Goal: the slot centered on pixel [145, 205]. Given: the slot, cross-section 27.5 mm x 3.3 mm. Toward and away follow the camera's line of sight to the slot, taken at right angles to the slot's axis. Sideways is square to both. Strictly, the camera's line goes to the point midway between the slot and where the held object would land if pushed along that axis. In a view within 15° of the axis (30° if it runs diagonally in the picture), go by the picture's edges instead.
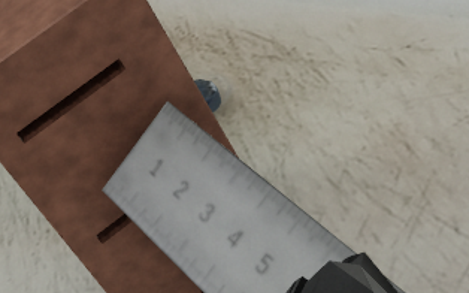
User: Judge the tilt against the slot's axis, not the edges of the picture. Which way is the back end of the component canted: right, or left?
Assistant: It's canted right.
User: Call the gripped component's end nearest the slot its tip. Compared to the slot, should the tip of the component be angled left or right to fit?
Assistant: Right.
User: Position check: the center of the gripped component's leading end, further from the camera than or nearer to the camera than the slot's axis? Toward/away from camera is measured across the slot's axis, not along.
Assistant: Nearer
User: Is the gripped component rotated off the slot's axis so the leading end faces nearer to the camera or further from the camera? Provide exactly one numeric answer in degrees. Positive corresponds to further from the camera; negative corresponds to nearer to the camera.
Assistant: -7
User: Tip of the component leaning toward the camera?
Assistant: Yes
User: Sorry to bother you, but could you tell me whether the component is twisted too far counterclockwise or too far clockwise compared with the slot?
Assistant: Counterclockwise
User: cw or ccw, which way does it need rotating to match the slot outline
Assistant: cw
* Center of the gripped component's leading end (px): (135,146)
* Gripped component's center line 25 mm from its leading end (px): (195,200)
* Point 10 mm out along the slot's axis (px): (162,225)
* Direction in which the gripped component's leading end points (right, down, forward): [-0.57, -0.47, 0.67]
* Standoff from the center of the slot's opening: 3.2 mm
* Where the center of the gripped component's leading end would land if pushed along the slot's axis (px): (130,140)
